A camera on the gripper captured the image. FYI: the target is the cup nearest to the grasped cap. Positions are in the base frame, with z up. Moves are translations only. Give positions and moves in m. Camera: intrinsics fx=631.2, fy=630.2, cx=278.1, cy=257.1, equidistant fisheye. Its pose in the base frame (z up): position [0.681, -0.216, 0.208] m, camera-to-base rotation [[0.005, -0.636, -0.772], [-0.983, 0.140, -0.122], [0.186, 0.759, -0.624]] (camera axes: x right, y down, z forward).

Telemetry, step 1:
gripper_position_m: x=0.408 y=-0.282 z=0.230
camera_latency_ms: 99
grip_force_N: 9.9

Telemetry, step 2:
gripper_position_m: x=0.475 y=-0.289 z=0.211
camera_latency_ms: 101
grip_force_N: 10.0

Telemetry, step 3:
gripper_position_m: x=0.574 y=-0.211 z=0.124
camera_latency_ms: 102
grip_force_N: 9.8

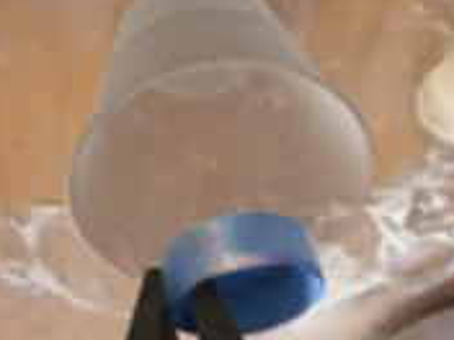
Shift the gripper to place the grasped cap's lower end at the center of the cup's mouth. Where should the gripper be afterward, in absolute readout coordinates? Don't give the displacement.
x=0.574 y=-0.211 z=0.106
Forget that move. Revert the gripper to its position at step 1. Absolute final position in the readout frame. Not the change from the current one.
x=0.408 y=-0.282 z=0.230
